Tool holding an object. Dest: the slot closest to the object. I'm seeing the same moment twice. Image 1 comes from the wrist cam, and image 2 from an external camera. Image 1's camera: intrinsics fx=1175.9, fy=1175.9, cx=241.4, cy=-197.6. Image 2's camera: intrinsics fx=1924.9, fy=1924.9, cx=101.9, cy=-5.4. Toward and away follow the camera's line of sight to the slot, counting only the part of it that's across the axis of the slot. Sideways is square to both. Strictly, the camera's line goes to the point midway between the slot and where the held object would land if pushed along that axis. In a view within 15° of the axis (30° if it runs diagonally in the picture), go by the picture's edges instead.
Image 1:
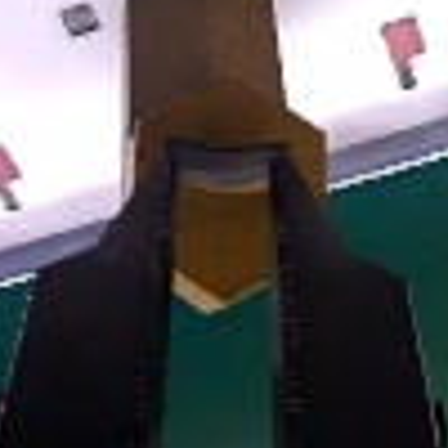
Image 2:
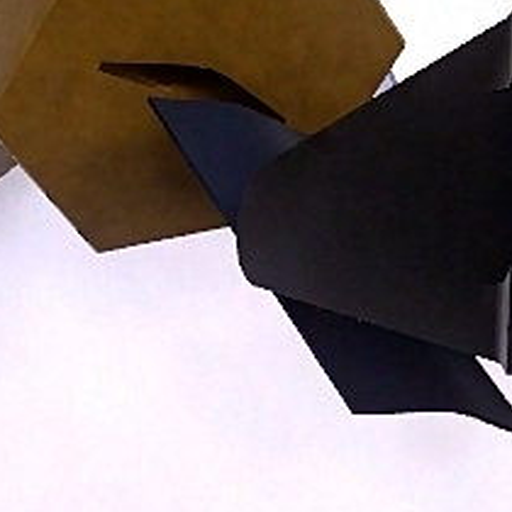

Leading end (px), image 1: [223, 182]
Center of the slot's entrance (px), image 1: [230, 184]
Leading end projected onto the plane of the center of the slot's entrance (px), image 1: [220, 185]
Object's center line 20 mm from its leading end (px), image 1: [225, 161]
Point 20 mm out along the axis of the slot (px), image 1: [249, 164]

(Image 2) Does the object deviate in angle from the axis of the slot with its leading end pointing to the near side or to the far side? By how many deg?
Near side, 5 degrees

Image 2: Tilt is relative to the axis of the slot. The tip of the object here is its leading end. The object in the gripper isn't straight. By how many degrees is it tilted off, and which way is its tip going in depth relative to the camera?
5°, tip toward the camera
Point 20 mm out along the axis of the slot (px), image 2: [298, 252]
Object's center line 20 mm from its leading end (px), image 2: [361, 292]
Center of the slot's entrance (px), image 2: [201, 84]
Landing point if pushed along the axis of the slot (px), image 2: [219, 87]
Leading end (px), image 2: [234, 111]

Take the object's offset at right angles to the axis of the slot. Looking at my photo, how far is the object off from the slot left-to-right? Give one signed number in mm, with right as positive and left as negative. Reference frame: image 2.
+1.1 mm

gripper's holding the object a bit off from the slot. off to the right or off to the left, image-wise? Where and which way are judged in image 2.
to the right
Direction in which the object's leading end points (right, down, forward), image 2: [-0.36, -0.54, 0.76]

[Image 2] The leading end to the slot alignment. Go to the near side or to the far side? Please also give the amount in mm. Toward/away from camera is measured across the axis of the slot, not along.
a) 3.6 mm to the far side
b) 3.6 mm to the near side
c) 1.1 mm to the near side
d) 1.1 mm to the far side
c

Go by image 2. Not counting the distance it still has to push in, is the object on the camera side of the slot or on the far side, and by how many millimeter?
On the far side, 1.1 mm.
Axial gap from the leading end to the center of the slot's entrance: 3.2 mm

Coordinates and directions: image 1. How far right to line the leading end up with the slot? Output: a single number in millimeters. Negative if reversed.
+1.5

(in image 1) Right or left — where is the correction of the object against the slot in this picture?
Right
